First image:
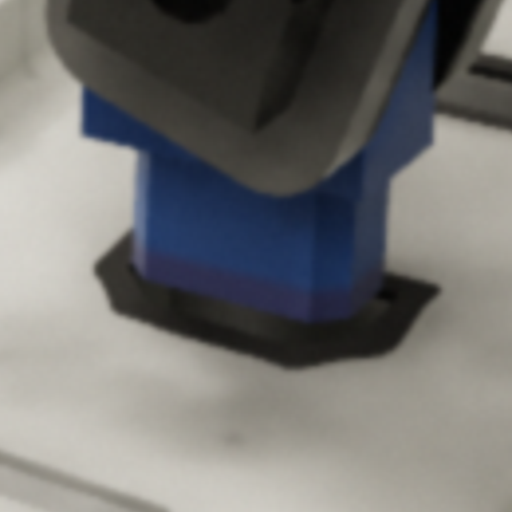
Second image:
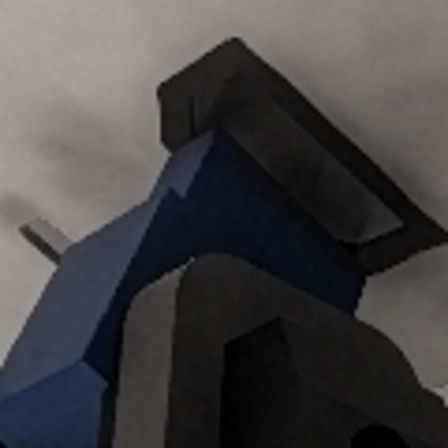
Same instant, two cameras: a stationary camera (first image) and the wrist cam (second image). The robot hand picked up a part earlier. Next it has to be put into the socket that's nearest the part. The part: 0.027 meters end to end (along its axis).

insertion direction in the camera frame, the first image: [0.02, 0.93, 0.38]
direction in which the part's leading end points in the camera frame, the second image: [0.32, -0.57, 0.76]
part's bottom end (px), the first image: (250, 280)
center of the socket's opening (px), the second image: (281, 169)
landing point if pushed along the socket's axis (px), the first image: (249, 313)
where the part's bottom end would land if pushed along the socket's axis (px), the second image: (273, 193)
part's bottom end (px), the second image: (261, 218)
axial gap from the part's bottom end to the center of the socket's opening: 2.7 mm
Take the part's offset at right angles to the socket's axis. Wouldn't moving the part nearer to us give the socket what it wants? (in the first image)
No
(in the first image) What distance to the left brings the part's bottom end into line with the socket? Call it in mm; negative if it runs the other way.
0.2
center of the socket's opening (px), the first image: (247, 290)
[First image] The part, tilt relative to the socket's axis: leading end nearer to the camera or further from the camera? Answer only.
nearer
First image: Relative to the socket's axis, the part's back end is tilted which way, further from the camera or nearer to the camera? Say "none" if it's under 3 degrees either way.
further
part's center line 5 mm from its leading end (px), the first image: (252, 213)
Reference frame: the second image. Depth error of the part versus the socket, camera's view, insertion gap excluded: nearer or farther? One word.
farther
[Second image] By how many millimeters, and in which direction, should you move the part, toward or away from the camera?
3.0 mm toward the camera
